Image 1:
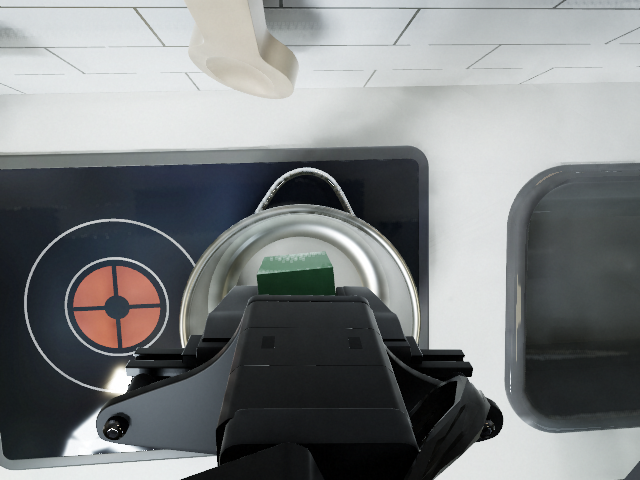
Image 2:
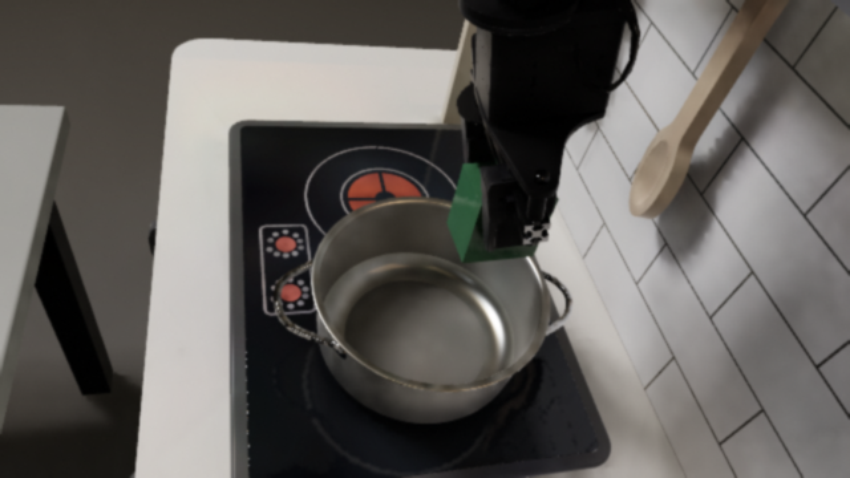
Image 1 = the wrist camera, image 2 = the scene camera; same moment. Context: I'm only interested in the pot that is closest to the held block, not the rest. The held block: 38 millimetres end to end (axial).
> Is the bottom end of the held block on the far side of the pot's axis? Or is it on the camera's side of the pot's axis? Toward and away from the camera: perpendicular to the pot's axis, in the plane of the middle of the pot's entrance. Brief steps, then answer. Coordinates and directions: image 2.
Image 2: leading end at (489, 239), pot at (433, 281)
Image 1: leading end at (298, 295), pot at (302, 325)
Let g be the gap along the axis, d the offset away from image 2's camera, and s the offset to the right in image 2
s ≈ 18.8 mm
In image 2 it looks 27.3 mm out along the axis: 0.64 g + 0.77 d - 0.04 s = 27.3
In image 1 it looks -13.0 mm out along the axis: 0.3 g - 0.52 d - 0.8 s = -13.0
Solving: g = 28.7 mm, d = 12.6 mm
Answer: Far side
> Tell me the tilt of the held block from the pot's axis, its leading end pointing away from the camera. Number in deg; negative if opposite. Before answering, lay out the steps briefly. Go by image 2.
If it were straight, the held block would be seen about 45° from end-on
It's seen about 46° from end-on
Its tail end leans 46 - 45 = 1° away from the camera, so its leading end points towards the camera
Answer: -1
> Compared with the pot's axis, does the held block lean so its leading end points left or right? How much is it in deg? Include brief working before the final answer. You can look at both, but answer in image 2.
Leading end at (489, 239)
10 mm back along its center line: (494, 225)
If it were straight, that would be at (495, 225)
The difference has a component of 0.4 px left
At about 2.14 px/mm, that's 0.4 / 2.14 = 0.2 mm
Its tail end leans asin(0.2 / 10) = 1° that way, so its leading end points right
Answer: 1° right
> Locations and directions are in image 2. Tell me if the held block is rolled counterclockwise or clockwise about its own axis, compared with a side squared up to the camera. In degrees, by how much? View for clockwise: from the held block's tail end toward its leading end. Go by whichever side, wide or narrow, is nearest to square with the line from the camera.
33° counterclockwise
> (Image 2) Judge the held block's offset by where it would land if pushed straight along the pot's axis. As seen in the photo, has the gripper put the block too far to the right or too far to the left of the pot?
It has put it too far to the right.
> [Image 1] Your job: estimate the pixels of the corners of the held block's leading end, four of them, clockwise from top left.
(264, 256), (325, 251), (332, 332), (272, 339)
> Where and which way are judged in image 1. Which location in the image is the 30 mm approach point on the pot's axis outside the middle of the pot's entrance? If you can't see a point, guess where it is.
(305, 346)
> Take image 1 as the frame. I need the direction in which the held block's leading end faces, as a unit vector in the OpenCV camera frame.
[-0.06, -0.12, 0.99]
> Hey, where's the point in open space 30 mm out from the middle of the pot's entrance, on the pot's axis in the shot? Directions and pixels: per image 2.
(446, 242)
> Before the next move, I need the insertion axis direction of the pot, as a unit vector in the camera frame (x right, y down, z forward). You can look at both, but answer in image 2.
[-0.18, 0.66, 0.73]
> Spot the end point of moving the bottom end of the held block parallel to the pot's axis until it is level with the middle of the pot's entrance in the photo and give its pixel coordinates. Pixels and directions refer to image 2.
(475, 276)
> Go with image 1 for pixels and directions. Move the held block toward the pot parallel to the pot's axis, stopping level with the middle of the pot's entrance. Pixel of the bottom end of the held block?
(297, 281)
